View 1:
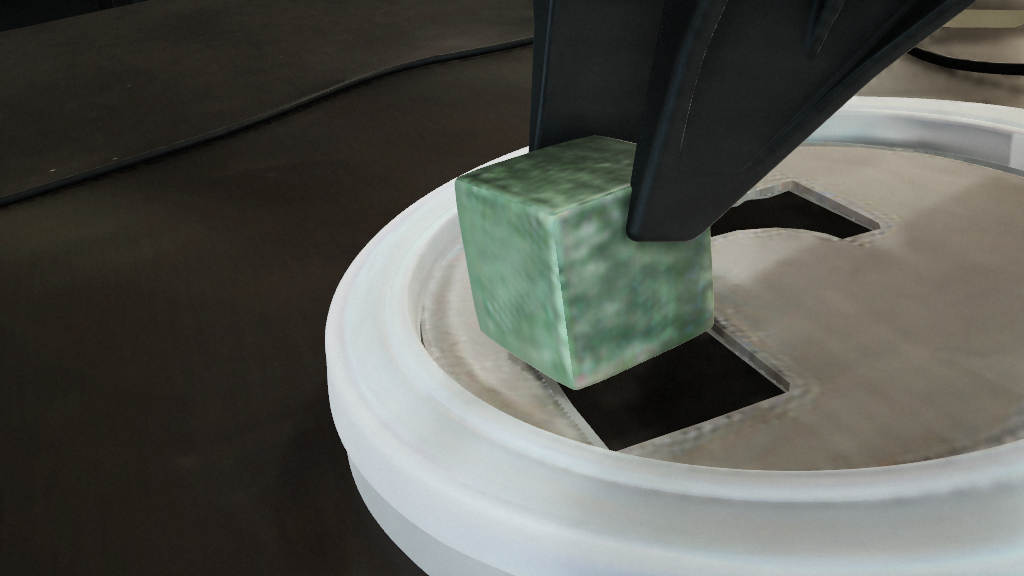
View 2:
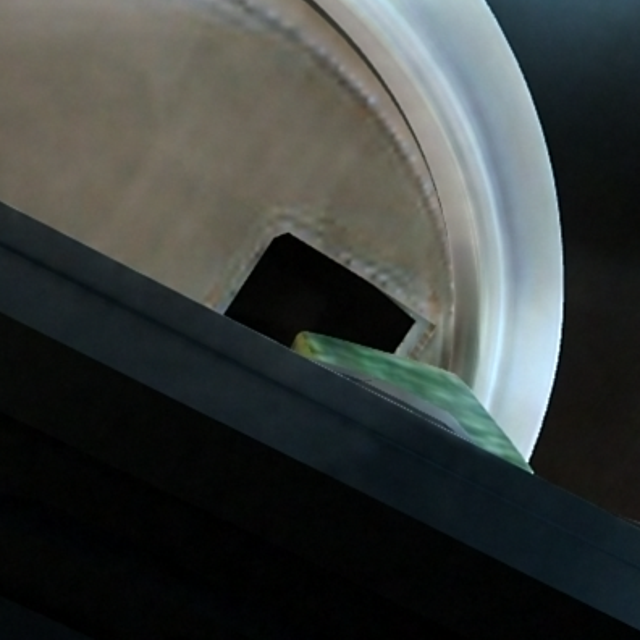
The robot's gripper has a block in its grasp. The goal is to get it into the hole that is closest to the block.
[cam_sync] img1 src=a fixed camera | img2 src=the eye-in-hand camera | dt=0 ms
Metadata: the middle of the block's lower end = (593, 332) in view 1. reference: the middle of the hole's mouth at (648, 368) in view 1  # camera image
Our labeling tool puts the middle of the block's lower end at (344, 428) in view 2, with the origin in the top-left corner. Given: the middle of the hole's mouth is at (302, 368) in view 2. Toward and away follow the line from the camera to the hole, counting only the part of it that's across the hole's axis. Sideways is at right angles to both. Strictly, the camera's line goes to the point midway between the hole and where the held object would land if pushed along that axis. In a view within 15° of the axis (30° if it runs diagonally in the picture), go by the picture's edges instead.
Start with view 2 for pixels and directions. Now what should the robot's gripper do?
Swing the block's back end 3 degrees right, pivoting on its leading end. Roll it 13 degrees clockwise, as seen from its back end. Shift the block 8.6 mm closer to the camera. Then push it straight in.
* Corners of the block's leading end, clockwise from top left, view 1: (476, 334), (608, 280), (719, 329), (574, 397)
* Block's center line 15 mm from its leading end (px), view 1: (584, 251)
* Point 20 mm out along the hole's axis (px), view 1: (638, 266)
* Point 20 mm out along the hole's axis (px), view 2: (340, 429)
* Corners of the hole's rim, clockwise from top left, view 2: (280, 226), (440, 322), (321, 492), (153, 416)
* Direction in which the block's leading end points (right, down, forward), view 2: [-0.25, -0.35, 0.90]
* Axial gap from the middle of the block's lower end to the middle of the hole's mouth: 8.5 mm
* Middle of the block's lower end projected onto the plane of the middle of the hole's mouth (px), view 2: (328, 402)
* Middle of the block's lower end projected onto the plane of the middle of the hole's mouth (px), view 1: (599, 373)
